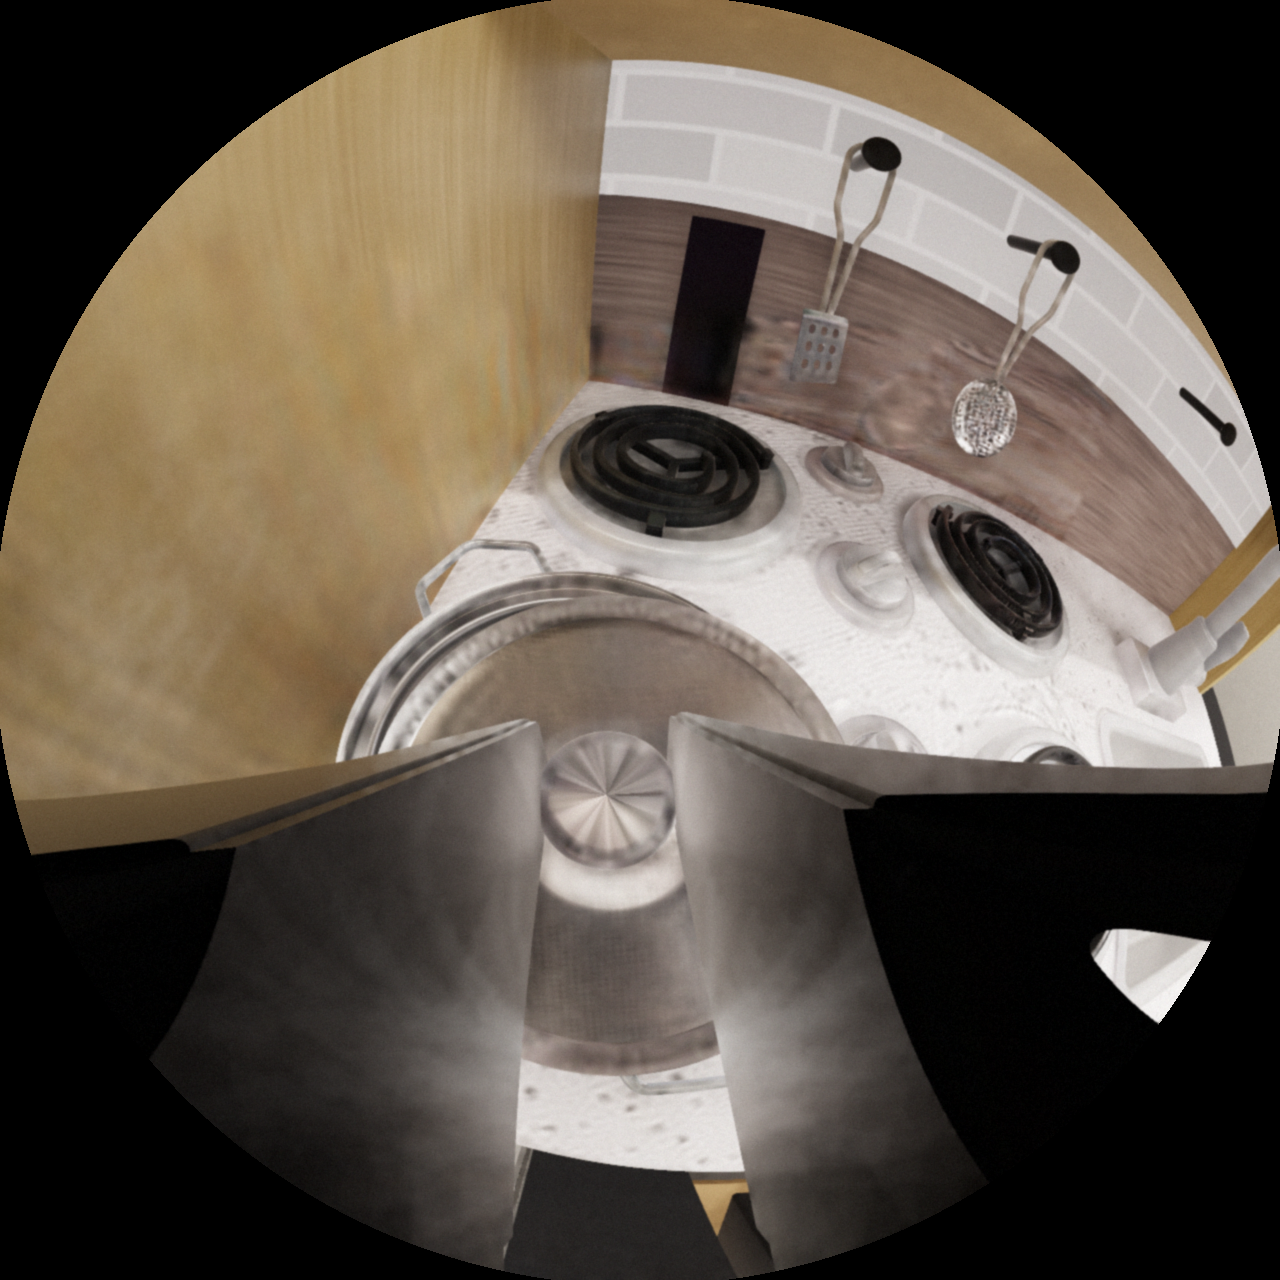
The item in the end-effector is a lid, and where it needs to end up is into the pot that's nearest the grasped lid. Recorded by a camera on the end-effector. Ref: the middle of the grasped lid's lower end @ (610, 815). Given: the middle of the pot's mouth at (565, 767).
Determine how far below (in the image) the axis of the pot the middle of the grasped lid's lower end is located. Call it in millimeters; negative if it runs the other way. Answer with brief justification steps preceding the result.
Bottom at (610, 815), pot at (565, 767)
Gap along the axis ≈ 6.4 mm
Pushed straight in, it lands at (609, 822)
Its miss has a component of 52.0 px toward the bottom of the picture
Scale that way ≈ 5.03 px/mm
Offset = 52.0 / 5.03 = 10.3 mm
Answer: 10.3
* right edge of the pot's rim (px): (802, 769)
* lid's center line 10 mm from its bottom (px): (608, 805)
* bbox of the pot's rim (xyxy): [339, 575, 802, 1020]
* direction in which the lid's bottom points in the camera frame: [-0.03, 0.53, 0.84]
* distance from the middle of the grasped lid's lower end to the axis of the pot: 13.6 mm
